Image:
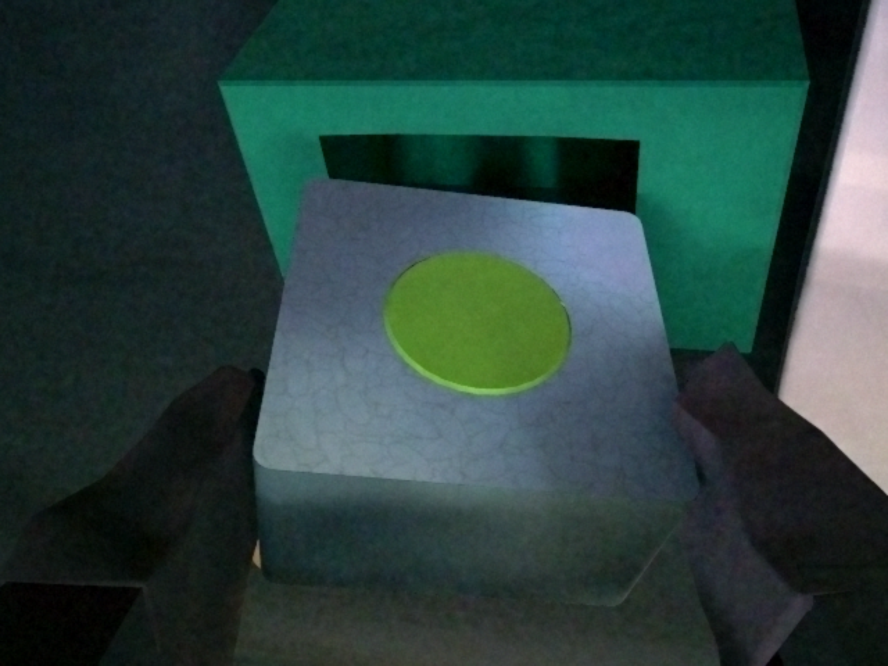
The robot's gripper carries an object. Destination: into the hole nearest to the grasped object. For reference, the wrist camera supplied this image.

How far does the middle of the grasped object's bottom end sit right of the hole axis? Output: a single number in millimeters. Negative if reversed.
-0.5
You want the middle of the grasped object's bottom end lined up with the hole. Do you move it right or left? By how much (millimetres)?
Right, 0.5 mm
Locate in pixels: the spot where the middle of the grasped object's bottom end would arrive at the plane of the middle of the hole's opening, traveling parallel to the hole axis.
[475, 213]
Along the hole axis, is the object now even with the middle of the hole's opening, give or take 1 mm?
No
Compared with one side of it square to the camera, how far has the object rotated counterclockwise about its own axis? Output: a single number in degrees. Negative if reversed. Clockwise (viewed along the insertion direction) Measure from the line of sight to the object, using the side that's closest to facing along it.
-9
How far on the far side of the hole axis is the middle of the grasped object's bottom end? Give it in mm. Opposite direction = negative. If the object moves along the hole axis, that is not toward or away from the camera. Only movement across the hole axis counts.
0.2
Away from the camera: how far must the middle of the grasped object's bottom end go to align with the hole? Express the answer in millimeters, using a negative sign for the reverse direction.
-0.2
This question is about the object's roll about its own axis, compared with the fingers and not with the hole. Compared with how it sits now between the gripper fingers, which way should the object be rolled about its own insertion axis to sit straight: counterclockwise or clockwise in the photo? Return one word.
counterclockwise
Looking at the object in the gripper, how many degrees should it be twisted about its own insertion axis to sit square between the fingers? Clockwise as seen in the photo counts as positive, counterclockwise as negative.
-10°
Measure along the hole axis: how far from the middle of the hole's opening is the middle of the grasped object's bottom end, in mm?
9.7 mm
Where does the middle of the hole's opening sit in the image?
[479, 214]
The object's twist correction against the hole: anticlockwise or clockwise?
The twist correction is anticlockwise.
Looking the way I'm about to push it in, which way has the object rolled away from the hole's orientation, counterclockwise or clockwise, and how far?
Clockwise, 14°.
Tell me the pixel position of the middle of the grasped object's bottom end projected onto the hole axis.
[465, 263]
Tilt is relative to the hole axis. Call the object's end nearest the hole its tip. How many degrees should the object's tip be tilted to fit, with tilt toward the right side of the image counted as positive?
11°
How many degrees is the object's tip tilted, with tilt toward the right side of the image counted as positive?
-11°
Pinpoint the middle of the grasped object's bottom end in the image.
[461, 263]
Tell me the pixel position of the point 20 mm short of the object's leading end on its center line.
[461, 395]
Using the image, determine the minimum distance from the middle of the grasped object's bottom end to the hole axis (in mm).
0.6 mm
